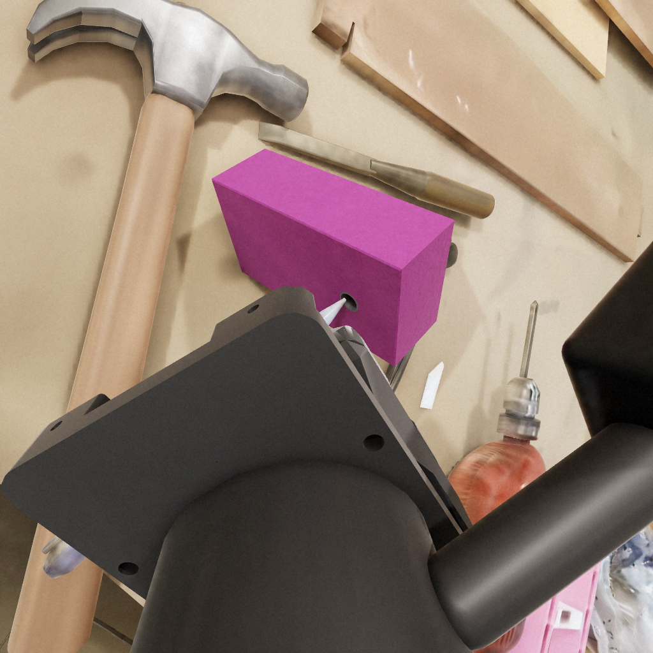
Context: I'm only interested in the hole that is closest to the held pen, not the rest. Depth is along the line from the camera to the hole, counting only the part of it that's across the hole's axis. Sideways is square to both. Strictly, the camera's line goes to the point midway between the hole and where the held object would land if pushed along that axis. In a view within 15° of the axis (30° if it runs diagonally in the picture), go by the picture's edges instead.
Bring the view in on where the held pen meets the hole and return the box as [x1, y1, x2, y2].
[300, 260, 400, 360]
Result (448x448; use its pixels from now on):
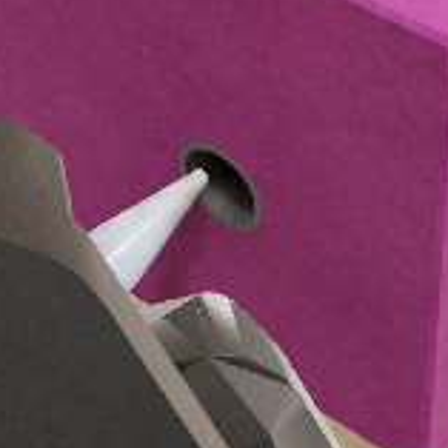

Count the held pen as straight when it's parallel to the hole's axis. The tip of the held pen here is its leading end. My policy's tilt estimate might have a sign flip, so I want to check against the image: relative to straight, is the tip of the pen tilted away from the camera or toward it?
The tip is tilted toward the camera.

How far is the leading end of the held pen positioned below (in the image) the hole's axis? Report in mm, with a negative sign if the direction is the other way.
-2.1

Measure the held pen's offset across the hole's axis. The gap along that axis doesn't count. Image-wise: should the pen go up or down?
Down

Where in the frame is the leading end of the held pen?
[202, 175]

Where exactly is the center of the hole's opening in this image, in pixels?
[219, 186]

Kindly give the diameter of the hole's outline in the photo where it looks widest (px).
92

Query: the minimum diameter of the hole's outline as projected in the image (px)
47

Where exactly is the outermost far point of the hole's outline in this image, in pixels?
[202, 202]

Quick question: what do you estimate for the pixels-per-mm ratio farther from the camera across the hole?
4.9

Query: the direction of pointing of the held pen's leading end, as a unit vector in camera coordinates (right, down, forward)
[0.68, -0.64, 0.36]

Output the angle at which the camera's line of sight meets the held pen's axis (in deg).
64

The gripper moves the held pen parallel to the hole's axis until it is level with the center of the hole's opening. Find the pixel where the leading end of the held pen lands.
[205, 172]
